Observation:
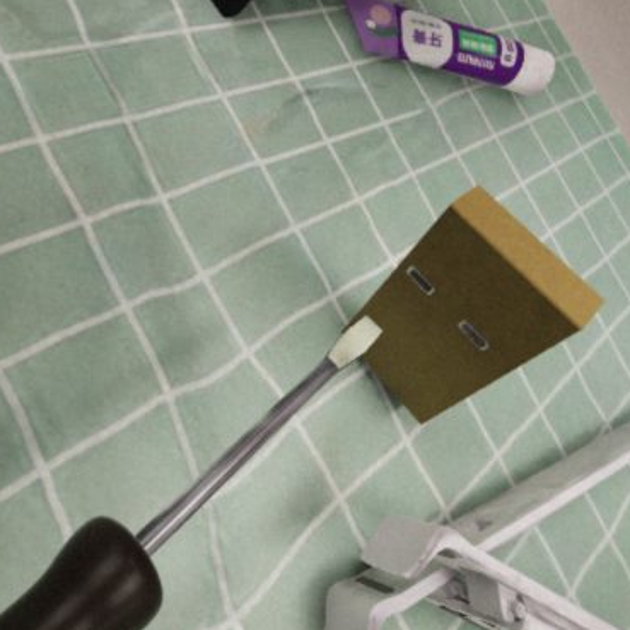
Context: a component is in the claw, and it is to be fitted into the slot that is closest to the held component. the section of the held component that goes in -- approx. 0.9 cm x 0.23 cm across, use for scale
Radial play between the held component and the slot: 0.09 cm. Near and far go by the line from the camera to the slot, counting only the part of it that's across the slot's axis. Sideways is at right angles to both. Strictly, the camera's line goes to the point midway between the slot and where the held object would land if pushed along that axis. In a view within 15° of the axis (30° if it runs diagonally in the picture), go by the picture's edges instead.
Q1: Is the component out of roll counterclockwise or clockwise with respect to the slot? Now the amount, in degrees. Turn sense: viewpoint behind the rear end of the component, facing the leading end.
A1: Counterclockwise, 2 deg
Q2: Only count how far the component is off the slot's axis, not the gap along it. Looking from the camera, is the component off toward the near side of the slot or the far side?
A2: Near side
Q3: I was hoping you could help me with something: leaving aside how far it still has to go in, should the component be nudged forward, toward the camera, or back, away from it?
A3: back
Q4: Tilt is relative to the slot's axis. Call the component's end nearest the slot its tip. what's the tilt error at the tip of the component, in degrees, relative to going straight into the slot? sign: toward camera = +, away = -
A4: -6°
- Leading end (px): (373, 323)
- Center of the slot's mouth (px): (420, 280)
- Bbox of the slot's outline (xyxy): [408, 267, 432, 293]
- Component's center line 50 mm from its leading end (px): (281, 412)
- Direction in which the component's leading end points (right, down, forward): [0.64, -0.40, 0.66]
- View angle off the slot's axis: 46 deg
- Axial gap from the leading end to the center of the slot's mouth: 33 mm
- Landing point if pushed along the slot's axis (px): (428, 280)
